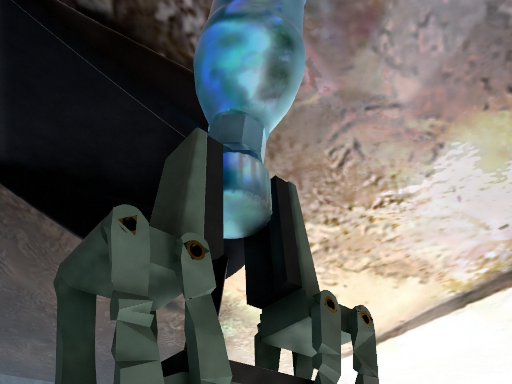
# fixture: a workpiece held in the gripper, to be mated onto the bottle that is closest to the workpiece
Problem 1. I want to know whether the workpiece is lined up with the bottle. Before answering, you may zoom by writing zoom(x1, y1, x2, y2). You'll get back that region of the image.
zoom(130, 70, 300, 240)
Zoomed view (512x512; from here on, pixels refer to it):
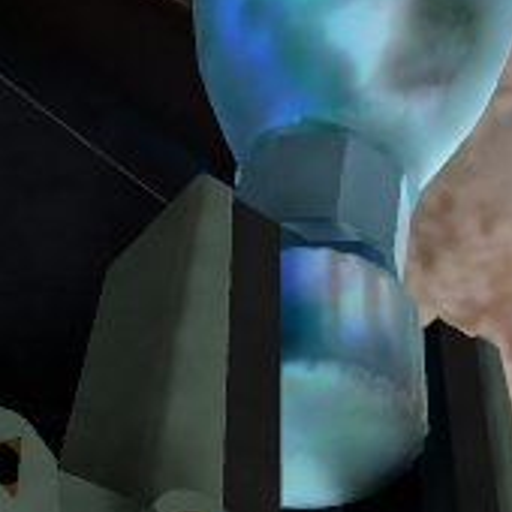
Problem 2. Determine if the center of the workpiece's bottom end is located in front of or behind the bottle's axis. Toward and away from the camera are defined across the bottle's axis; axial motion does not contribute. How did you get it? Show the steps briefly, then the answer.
Leading end at x=305, y=328, bottle at x=313, y=274
Gap along the axis ≈ 13.0 mm
Pushed straight on, it lands at x=317, y=255
Its miss has a component of 18.9 px toward the viewer
Scale that way ≈ 4.36 px/mm
Offset = 18.9 / 4.36 = 4.3 mm
=> In front
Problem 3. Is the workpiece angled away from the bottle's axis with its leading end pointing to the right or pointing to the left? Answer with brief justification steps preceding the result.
Leading end at x=305, y=328
10 mm back along its center line: x=305, y=385
If it were straight, that would be at x=295, y=389
The difference has a component of 9.3 px to the right
At about 7.6 px/mm, that's 9.3 / 7.6 = 1.2 mm
Its tail end leans asin(1.2 / 10) = 7° that way, so its leading end points to the left
=> Left
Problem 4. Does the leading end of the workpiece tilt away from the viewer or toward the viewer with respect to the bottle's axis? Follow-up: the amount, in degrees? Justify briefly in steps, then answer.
Leading end at x=305, y=328
10 mm back along its center line: x=305, y=385
If it were straight, that would be at x=295, y=389
The difference has a component of 4.6 px toward the viewer
At about 4.15 px/mm, that's 4.6 / 4.15 = 1.1 mm
Its tail end leans asin(1.1 / 10) = 6° that way, so its leading end points away from the viewer
=> Away, 6°
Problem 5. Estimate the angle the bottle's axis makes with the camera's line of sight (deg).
52°
